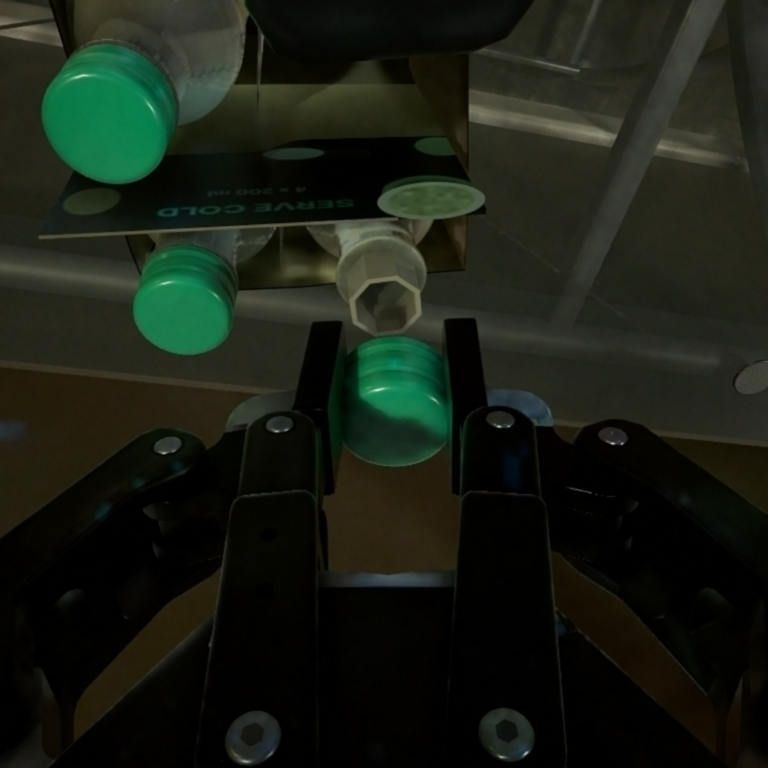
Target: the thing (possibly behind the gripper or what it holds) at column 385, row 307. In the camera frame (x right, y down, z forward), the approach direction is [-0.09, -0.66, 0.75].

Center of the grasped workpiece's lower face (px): (394, 379)
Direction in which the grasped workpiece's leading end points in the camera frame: [0.01, -0.66, 0.75]
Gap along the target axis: 33 mm
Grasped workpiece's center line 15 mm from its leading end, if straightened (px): (400, 424)
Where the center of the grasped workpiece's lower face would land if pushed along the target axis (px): (381, 298)
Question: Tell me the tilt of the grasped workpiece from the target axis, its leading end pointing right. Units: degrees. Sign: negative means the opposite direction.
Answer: 6
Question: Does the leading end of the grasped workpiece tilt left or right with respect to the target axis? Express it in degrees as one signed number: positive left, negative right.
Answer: -6
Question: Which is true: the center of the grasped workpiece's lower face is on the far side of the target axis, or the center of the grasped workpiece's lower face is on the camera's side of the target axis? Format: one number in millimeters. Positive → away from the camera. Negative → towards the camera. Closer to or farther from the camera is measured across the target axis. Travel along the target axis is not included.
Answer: -3
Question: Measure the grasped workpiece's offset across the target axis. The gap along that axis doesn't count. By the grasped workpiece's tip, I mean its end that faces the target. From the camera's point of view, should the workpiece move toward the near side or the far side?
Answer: Toward the far side.
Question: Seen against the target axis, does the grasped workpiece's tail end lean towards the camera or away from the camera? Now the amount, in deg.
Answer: Towards, 1°
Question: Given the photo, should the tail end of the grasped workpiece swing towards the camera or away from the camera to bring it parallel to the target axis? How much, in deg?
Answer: Away, 1°
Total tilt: 6°
